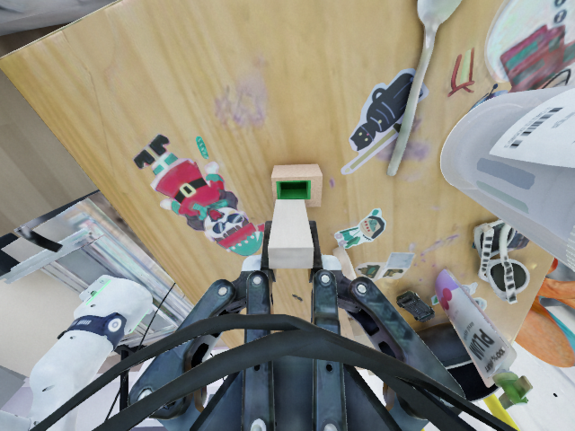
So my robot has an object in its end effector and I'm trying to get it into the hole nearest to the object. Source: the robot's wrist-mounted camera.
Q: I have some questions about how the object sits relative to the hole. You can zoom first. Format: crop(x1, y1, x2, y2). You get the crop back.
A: crop(230, 160, 370, 300)
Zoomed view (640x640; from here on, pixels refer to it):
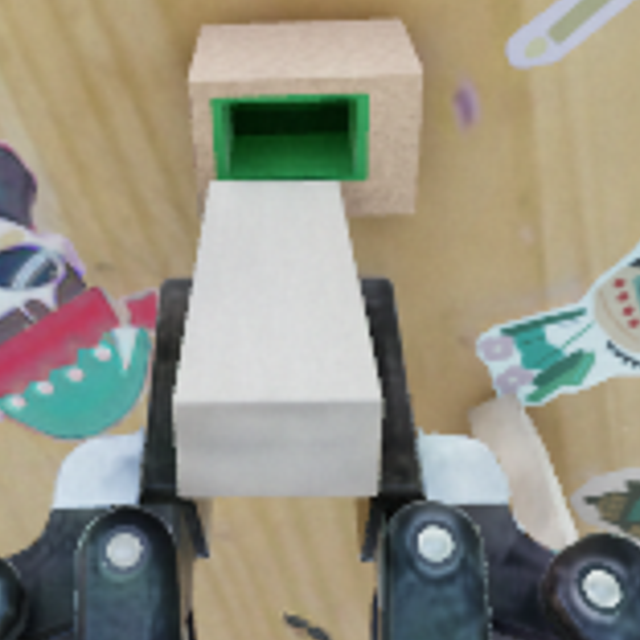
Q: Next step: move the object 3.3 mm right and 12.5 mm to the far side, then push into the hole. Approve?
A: Not yet. That move goes the wrong way. Tilt the object's tail end 6° to the far side, pivoting on its leading end. Shift the object 3.3 mm right and 12.5 mm to the near side. Then slide it straight in.
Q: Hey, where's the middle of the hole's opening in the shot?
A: (290, 140)
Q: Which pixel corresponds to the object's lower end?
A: (274, 215)
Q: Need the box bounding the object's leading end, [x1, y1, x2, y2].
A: [209, 179, 338, 250]
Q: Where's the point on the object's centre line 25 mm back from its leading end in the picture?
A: (275, 270)
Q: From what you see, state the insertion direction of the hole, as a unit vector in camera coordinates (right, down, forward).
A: [0.02, -0.50, 0.87]
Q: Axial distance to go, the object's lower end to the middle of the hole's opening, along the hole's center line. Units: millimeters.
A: 7.7 mm
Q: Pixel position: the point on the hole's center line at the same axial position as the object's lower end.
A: (291, 156)
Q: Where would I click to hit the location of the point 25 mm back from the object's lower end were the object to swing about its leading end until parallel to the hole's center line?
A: (273, 283)
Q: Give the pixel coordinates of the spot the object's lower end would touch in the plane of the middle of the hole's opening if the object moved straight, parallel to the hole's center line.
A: (274, 197)
